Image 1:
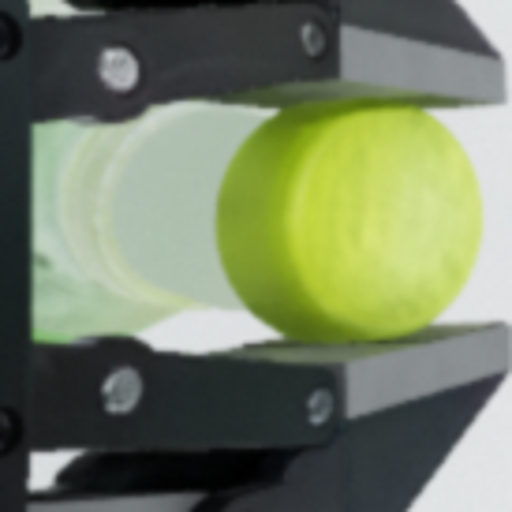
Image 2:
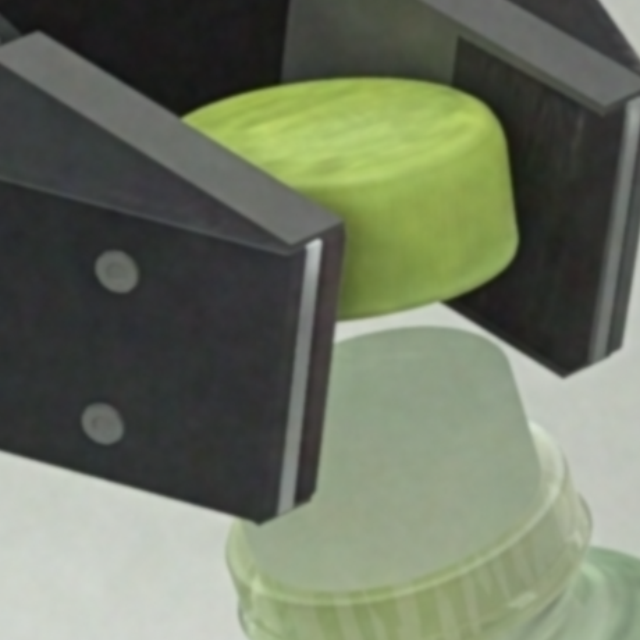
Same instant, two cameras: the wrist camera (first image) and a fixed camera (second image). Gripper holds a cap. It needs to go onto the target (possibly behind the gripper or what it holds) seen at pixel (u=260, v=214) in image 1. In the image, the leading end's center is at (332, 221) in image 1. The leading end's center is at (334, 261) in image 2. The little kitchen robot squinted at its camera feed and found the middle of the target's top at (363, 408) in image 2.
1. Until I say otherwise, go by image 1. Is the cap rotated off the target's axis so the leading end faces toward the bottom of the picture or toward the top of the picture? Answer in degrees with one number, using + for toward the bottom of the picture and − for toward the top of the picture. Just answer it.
13
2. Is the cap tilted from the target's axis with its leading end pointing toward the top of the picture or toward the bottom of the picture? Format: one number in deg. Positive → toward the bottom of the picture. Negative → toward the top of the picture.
13
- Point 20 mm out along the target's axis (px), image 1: (362, 243)
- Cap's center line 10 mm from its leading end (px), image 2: (321, 147)
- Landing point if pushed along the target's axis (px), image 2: (377, 398)
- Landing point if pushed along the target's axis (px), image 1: (263, 202)
